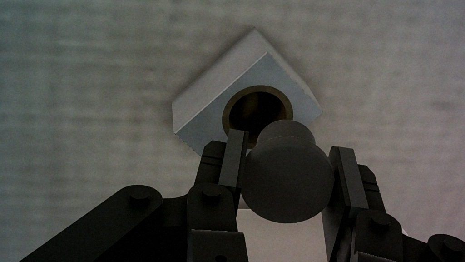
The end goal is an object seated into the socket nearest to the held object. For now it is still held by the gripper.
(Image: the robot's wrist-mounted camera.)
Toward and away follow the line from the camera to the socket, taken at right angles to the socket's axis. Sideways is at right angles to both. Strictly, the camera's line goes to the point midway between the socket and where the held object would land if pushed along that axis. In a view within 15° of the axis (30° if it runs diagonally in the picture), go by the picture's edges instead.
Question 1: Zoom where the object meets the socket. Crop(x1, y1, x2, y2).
crop(190, 70, 340, 220)
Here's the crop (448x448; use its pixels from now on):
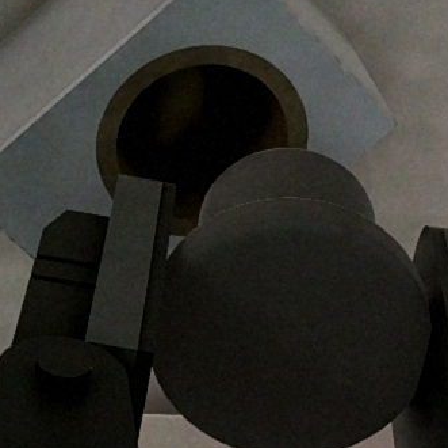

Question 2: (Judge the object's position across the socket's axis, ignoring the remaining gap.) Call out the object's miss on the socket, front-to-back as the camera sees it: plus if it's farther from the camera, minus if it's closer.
+3 mm

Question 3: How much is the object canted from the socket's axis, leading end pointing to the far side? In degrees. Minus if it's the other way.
5

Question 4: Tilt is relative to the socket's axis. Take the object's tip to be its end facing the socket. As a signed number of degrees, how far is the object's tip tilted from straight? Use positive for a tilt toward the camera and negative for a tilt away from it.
-5°

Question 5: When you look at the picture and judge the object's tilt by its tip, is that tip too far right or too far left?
The tip is too far right.

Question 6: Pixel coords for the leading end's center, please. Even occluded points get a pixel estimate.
[286, 222]

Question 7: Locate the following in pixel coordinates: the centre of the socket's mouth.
[202, 144]

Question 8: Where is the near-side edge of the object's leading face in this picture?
[259, 147]

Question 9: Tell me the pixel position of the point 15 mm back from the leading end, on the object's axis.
[287, 285]

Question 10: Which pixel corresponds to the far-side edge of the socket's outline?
[230, 213]

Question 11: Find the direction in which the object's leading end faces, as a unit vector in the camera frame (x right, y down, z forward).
[0.08, -0.45, 0.89]

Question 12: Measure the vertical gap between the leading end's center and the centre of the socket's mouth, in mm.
21

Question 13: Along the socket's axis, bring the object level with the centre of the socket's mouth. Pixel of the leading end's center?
[254, 144]
